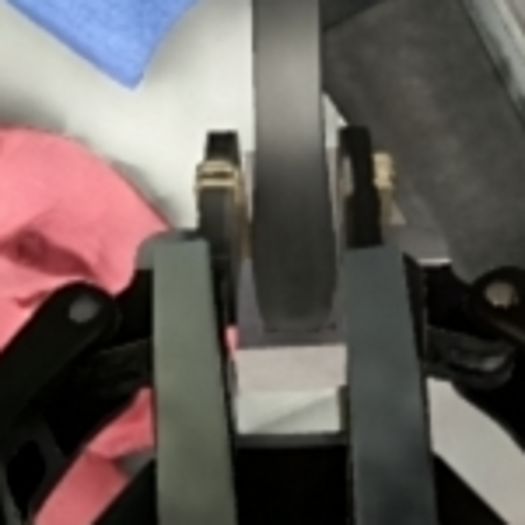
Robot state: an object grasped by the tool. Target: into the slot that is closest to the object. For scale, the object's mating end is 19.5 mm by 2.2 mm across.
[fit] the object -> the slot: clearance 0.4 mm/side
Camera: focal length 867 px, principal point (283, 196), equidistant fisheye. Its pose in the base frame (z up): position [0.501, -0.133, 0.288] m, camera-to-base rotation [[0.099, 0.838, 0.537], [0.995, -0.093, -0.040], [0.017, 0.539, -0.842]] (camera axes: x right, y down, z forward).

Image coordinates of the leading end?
(295, 330)
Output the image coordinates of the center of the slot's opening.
(297, 328)
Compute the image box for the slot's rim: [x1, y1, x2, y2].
[259, 323, 335, 333]
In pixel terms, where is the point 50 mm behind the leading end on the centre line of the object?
(292, 179)
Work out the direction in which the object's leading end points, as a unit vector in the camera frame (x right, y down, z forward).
[0.03, 0.78, 0.63]
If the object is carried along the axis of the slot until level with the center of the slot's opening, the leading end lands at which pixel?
(296, 336)
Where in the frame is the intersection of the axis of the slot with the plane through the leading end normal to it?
(297, 322)
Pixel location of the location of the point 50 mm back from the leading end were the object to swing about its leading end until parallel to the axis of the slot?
(287, 165)
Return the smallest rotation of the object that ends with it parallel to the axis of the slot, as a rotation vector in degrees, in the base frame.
[0, -6, 1]
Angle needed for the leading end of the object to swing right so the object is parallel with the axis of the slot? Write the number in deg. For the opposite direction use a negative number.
+1
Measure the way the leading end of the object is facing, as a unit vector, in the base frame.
[0.99, -0.07, -0.11]
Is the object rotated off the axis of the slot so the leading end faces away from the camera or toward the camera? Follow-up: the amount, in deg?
Away, 6°
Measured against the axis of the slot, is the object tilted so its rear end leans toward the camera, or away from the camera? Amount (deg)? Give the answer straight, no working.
Toward, 6°
